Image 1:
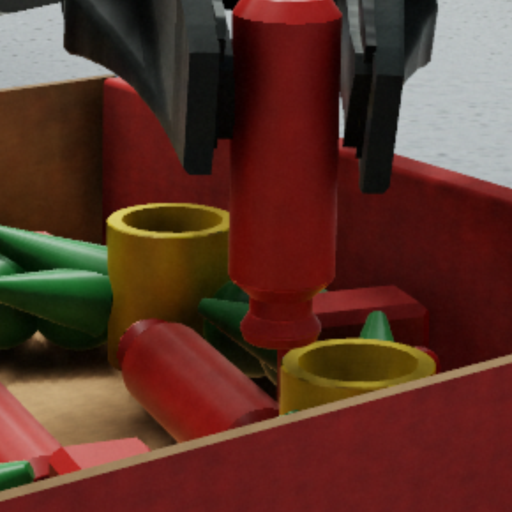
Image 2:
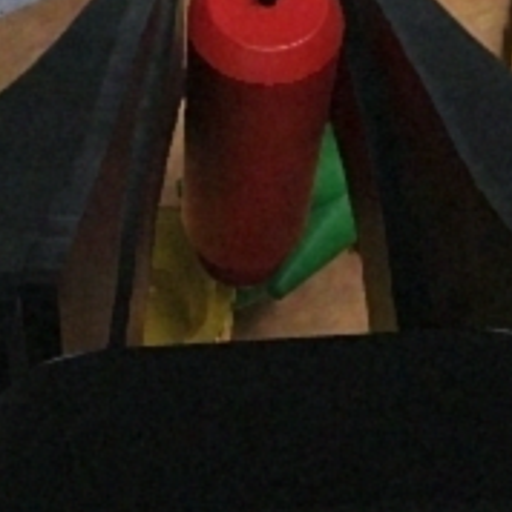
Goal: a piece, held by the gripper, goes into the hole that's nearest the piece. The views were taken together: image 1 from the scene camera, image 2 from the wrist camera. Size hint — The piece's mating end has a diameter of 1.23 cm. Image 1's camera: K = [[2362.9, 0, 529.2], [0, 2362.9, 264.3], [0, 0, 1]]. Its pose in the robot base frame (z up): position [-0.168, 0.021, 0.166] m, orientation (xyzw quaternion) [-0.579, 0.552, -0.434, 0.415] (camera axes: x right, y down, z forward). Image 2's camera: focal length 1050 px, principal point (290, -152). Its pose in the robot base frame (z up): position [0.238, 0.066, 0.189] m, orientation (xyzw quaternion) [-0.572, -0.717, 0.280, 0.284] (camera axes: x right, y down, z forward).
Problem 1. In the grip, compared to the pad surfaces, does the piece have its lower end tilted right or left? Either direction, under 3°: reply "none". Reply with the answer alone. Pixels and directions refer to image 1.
none
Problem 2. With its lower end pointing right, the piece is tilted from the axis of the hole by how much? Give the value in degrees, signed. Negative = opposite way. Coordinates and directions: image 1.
0
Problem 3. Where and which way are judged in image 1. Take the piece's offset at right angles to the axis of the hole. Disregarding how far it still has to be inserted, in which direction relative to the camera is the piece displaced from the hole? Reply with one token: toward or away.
toward
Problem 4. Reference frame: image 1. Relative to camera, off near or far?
Near
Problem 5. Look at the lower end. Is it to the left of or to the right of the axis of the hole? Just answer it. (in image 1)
left
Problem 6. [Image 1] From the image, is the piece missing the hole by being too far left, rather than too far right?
Yes
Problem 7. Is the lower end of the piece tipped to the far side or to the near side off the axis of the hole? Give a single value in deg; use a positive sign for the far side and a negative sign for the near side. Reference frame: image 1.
0
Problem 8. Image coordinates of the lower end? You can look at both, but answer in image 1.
(280, 338)
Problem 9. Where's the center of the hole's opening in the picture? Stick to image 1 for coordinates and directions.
(358, 362)
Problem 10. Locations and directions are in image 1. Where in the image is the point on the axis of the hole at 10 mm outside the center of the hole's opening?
(360, 300)
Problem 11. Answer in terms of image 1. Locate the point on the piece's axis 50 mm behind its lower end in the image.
(287, 13)
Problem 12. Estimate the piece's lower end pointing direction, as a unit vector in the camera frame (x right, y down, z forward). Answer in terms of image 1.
[-0.05, 0.96, 0.28]
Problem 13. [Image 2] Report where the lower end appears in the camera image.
(241, 248)
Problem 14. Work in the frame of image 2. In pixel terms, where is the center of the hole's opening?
(145, 286)
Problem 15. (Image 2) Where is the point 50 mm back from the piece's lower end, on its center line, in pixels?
(265, 18)
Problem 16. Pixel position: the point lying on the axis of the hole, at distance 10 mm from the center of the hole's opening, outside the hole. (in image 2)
(145, 251)
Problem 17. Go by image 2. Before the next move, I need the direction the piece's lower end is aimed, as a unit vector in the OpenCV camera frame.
[-0.08, 0.73, 0.68]
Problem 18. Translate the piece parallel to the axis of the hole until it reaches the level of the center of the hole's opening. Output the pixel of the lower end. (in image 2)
(238, 265)
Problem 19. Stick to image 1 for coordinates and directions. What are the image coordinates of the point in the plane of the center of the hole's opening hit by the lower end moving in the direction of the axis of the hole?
(279, 370)
